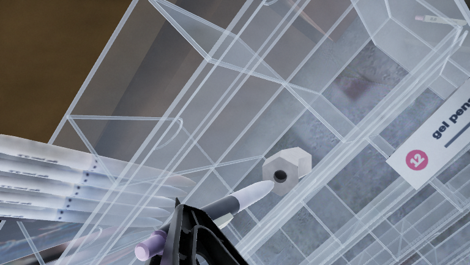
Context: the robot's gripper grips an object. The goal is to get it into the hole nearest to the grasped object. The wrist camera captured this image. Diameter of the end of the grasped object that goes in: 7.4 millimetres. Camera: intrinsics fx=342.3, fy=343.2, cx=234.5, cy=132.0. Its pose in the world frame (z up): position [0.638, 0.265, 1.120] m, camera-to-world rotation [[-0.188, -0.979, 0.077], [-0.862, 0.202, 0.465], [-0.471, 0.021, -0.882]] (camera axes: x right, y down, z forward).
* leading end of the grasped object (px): [272, 183]
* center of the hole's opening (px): [280, 176]
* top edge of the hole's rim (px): [280, 169]
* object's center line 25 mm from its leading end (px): [260, 189]
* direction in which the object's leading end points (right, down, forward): [0.41, -0.02, 0.91]
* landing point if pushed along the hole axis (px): [273, 179]
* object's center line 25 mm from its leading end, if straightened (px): [269, 192]
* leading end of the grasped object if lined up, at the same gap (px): [279, 180]

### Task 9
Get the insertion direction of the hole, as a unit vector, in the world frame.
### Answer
[0.14, 0.27, -0.95]

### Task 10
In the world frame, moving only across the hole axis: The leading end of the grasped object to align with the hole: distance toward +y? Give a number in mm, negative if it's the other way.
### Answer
-4.9

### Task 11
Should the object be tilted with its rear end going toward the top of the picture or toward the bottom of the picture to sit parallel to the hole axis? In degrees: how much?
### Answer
4.3° down

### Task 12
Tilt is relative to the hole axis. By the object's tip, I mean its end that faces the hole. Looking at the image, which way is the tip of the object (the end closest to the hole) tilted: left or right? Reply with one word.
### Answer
right

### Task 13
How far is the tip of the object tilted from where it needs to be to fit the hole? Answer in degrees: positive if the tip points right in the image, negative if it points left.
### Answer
+13.1°

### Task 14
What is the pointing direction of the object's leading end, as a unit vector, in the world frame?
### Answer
[0.02, 0.07, -1.00]

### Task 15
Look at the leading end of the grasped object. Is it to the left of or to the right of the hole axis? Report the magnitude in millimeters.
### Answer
4.7 mm left

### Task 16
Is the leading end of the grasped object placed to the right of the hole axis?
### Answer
no
